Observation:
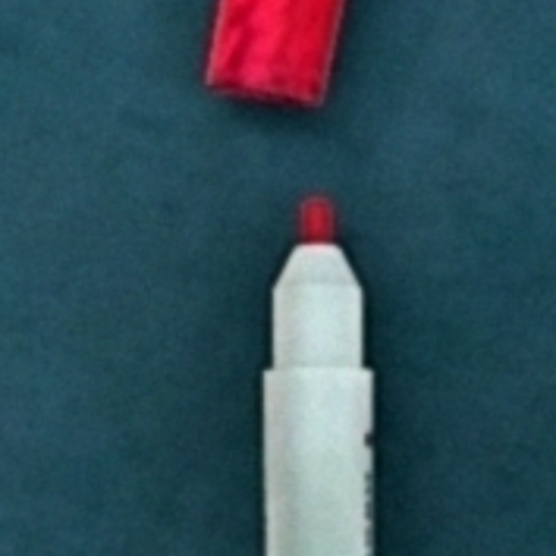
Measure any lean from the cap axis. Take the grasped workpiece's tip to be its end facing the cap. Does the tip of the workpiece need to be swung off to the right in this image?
Yes.
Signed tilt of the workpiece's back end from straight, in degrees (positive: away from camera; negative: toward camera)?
-15°
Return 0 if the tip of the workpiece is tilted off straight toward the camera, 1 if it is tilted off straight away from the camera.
1
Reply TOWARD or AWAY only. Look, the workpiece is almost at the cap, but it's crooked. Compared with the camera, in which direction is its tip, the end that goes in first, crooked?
AWAY
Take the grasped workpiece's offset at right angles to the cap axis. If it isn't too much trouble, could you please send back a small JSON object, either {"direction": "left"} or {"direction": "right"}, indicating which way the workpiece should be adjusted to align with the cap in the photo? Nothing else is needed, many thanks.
{"direction": "left"}
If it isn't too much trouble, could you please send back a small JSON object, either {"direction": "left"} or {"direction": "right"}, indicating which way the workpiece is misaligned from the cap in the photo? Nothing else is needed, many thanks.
{"direction": "right"}
